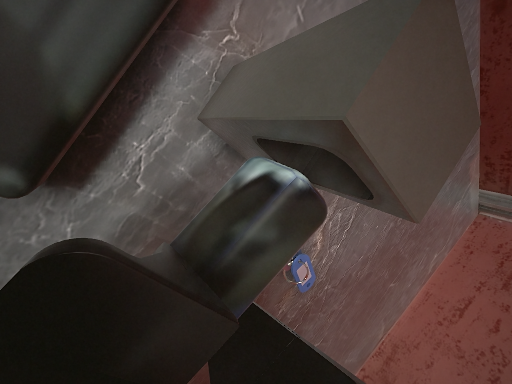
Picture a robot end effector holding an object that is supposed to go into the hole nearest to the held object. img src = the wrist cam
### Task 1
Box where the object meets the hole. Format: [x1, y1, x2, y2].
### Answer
[140, 70, 430, 360]
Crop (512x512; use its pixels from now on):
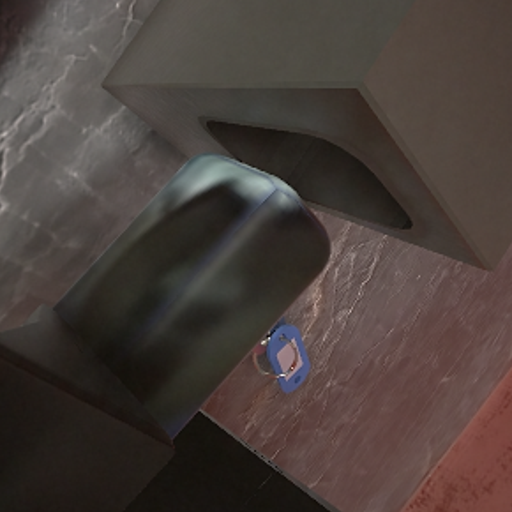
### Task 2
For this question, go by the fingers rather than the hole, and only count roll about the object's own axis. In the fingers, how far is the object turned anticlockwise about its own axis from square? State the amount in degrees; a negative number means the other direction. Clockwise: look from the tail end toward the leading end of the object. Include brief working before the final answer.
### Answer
Across its leading end, its midline runs from x=243, y=158 to x=291, y=213
Square in the fingers, that would run from x=243, y=158 to x=292, y=213
So it's rolled about 2° clockwise
Answer: -2
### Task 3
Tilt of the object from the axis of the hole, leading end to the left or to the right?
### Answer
right
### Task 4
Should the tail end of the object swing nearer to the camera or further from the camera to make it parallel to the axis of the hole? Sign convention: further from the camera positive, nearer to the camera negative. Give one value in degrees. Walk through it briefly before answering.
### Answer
If it were straight, the object would be seen about 79° from end-on
It's seen about 79° from end-on
Its tail end leans 79 - 79 = 0°
Answer: 0
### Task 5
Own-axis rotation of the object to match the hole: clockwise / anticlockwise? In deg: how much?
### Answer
clockwise, 4°
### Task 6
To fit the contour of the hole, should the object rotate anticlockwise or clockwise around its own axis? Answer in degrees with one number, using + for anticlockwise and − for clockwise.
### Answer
-4
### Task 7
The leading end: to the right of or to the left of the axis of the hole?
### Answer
left
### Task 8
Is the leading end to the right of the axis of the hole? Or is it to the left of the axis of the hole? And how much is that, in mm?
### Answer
left, 3.1 mm
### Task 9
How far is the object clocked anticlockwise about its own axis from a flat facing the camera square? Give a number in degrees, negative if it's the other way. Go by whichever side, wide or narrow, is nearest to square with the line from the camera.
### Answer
-32
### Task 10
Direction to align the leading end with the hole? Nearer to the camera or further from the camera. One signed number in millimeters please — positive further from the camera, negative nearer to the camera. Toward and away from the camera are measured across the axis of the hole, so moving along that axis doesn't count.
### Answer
-8.9
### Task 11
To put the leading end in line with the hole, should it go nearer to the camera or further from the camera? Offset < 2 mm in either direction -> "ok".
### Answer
nearer
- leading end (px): x=268, y=187
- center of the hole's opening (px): x=295, y=170
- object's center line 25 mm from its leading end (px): x=199, y=263
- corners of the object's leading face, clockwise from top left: x=212, y=146, x=288, y=175, x=340, y=238, x=256, y=194
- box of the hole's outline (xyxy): [206, 120, 410, 228]
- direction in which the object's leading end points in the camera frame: [0.67, -0.74, 0.03]
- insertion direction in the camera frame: [0.56, -0.83, 0.05]
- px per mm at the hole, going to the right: 4.5
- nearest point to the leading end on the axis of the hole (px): x=284, y=187
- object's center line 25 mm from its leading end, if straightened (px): x=212, y=272
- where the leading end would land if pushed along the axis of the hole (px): x=279, y=171
